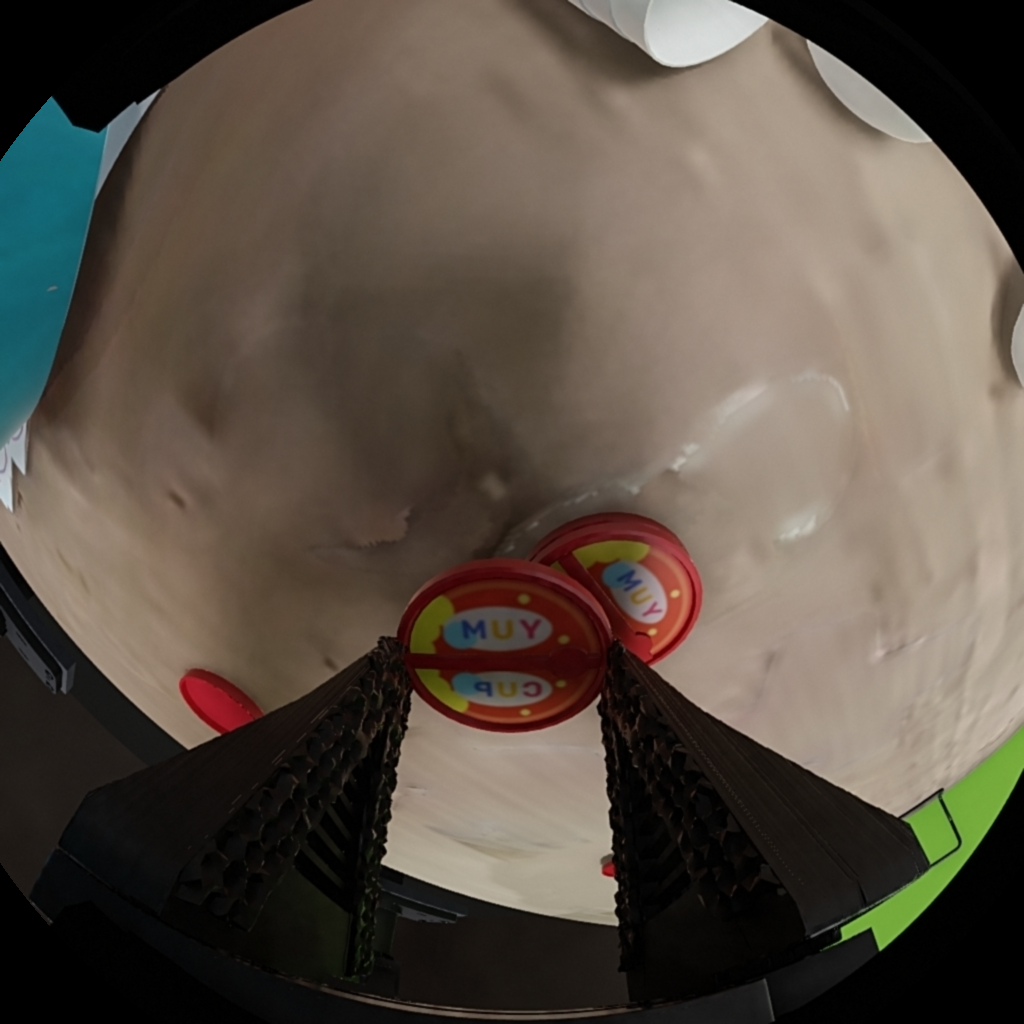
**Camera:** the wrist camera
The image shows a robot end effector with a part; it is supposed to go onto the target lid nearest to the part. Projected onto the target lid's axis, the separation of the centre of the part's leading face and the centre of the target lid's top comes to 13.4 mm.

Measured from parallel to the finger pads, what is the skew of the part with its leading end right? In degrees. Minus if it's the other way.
2

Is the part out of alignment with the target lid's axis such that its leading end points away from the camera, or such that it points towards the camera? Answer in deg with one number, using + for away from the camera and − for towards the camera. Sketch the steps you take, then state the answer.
If it were straight, the part would be seen about 45° from end-on
It's seen about 40° from end-on
Its tail end leans 45 - 40 = 5° towards the camera, so its leading end points away from the camera
=> 5
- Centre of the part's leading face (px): (504, 652)
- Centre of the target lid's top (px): (611, 616)
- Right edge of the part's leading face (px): (612, 645)
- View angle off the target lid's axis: 41 deg
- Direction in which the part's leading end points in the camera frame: [0.05, -0.36, 0.93]
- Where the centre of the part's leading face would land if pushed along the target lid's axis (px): (508, 616)
